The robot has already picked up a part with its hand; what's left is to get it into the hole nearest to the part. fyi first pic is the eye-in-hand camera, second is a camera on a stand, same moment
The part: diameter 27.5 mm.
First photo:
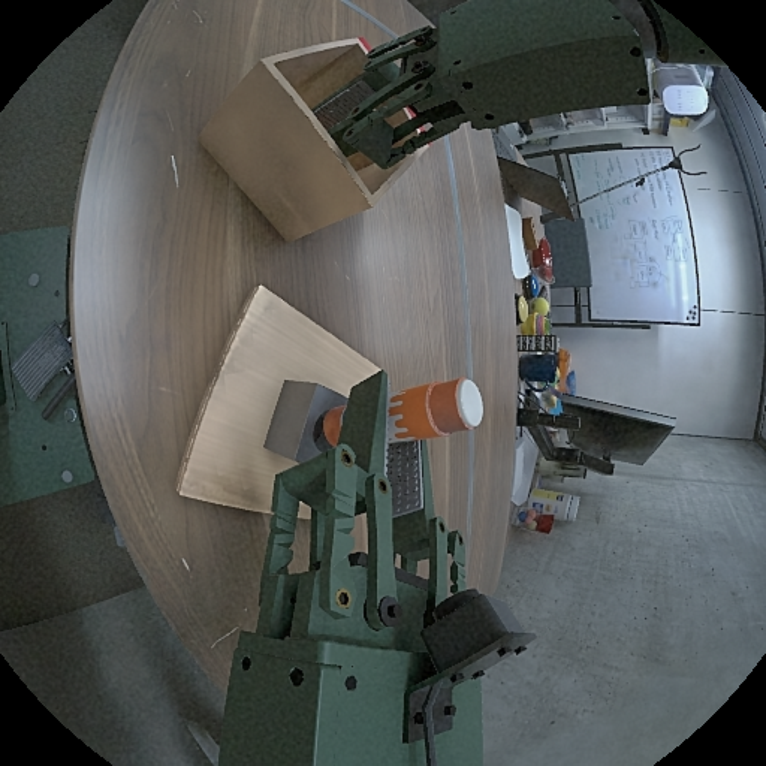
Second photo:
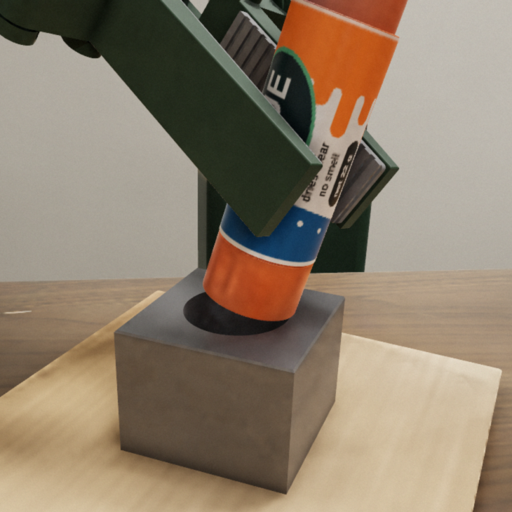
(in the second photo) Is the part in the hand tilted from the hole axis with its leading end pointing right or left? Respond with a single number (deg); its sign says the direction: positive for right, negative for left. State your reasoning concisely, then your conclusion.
Leading end at [249, 296]
50 mm back along its center line: [308, 127]
If it were straight, that would be at [255, 117]
The difference has a component of 53.3 px right
At about 3.95 px/mm, that's 53.3 / 3.95 = 13.5 mm
Its tail end leans asin(13.5 / 50) = 16° that way, so its leading end points left
=> -16
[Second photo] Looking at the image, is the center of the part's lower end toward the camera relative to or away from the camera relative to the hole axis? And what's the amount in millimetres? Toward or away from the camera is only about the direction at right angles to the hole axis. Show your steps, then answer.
The second photo: leading end at [249, 296], hole at [237, 309]
The first photo: leading end at [339, 427], hole at [331, 431]
Let g be the gap along the axis, d the offset away from the second photo's camera, and s the offset to the right in the second photo
s ≈ 3.3 mm
In the second photo it looks 3.9 mm out along the axis: 0.89 g + 0.45 d = 3.9
In the first photo it looks 4.5 mm out along the axis: 0.68 g - 0.7 d - 0.24 s = 4.5
Solving: g = 5.5 mm, d = -2.2 mm
=> toward, 2.2 mm
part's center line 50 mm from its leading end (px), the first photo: [399, 417]
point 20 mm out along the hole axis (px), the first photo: [352, 437]
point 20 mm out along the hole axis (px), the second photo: [239, 245]
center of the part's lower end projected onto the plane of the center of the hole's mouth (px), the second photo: [248, 313]
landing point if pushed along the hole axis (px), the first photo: [334, 426]
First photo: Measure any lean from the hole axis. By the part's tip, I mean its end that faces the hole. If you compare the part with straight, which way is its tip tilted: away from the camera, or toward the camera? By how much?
Away from the camera, 5 degrees
